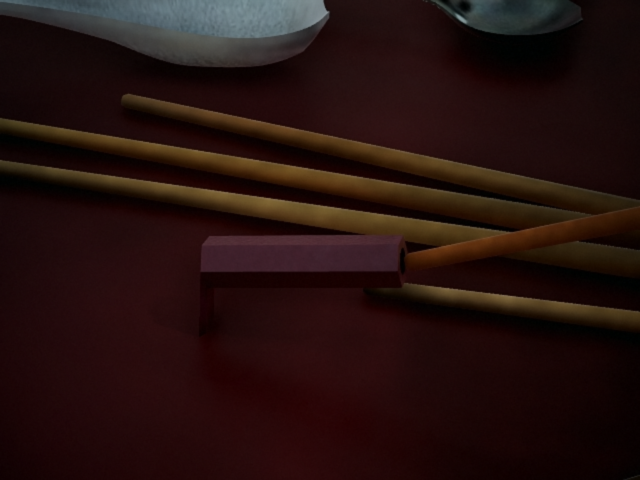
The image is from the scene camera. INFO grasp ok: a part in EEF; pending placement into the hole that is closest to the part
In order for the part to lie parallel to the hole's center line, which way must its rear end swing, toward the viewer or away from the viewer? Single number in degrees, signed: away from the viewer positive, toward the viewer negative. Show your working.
If it were straight, the part would be seen about 78° from end-on
It's seen about 77° from end-on
Its rear end leans 78 - 77 = 1° toward the viewer, so its leading end points away from the viewer
Answer: 1
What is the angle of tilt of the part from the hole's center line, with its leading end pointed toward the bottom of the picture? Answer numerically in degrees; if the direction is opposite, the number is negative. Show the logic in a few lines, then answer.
Leading end at (405, 263)
50 mm back along its center line: (617, 222)
If it were straight, that would be at (621, 262)
The difference has a component of 40.2 px toward the top of the picture
At about 4.4 px/mm, that's 40.2 / 4.4 = 9.1 mm
Its rear end leans asin(9.1 / 50) = 10° that way, so its leading end points toward the bottom of the picture
Answer: 10
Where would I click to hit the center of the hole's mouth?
(402, 261)
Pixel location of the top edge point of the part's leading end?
(404, 254)
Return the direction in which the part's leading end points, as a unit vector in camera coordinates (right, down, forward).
[-0.95, 0.19, 0.26]
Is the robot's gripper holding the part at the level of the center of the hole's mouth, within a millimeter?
yes
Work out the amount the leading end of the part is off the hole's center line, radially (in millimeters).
0.6
